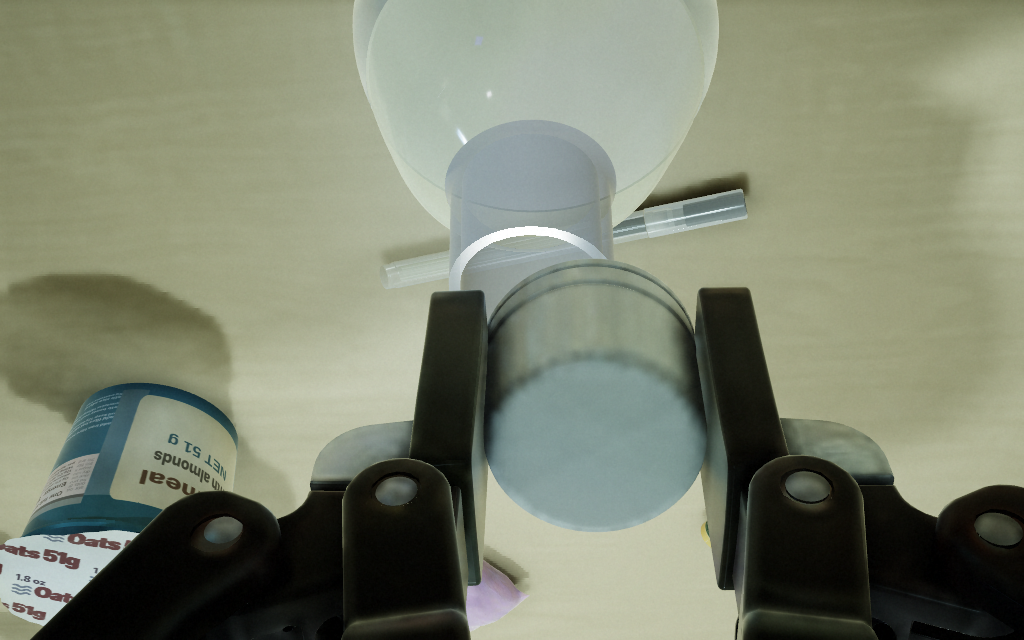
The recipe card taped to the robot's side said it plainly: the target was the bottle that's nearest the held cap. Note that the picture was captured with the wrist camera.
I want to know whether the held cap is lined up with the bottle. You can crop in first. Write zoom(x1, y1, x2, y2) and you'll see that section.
zoom(410, 130, 920, 640)
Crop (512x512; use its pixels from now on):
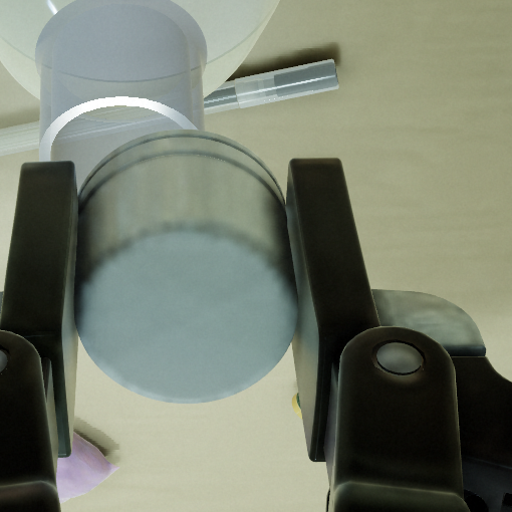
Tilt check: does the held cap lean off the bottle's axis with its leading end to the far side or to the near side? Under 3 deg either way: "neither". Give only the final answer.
Far side
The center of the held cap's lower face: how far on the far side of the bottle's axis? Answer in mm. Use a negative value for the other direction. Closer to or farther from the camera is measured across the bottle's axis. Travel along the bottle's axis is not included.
6.3
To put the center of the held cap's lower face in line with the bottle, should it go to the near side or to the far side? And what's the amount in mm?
6.3 mm to the near side
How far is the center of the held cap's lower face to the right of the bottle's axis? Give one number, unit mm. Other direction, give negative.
7.9
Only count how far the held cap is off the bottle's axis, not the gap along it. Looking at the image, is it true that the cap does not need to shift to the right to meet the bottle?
Yes
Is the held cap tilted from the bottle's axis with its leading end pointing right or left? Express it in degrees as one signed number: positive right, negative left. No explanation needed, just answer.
0
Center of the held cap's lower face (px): (178,222)
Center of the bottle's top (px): (123,159)
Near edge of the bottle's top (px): (121,96)
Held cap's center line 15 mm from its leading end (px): (180,278)
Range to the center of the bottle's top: 17.4 cm
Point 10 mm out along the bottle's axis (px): (123,209)
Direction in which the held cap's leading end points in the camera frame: [0.04, -0.49, 0.87]
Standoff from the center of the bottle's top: 6.9 mm
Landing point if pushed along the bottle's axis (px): (177,187)
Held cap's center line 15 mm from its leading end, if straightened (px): (181,303)
